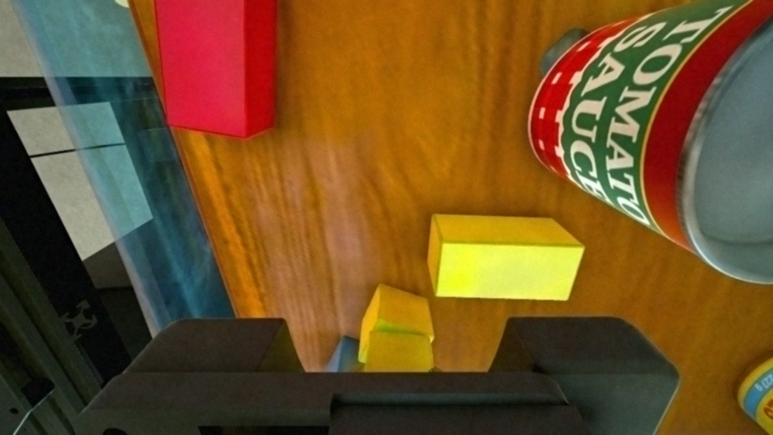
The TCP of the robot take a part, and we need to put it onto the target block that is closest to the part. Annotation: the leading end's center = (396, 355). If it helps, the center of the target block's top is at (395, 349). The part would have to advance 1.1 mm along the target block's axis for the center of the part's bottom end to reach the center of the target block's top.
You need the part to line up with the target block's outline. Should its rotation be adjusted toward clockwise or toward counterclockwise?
It should be adjusted toward clockwise.
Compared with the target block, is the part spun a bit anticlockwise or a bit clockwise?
anticlockwise
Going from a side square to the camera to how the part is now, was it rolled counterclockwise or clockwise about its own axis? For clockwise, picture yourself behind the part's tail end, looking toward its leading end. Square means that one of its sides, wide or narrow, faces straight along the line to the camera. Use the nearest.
Clockwise
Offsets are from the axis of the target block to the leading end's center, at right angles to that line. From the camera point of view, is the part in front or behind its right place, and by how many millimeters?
Behind, 2.6 mm
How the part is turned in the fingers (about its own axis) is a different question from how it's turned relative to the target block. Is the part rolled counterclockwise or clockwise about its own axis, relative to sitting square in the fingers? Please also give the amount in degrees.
Clockwise, 8 deg
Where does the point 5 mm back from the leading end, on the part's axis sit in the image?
(396, 364)
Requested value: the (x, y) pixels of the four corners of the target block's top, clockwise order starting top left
(377, 318), (435, 336), (411, 377), (356, 362)
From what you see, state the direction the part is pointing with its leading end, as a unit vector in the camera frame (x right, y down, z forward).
[0.02, -0.42, 0.91]
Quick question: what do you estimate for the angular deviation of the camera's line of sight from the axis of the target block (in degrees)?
46 deg
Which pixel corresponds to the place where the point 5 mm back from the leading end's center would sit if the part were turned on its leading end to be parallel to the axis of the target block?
(396, 363)
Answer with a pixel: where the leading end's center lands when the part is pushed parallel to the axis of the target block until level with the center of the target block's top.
(396, 353)
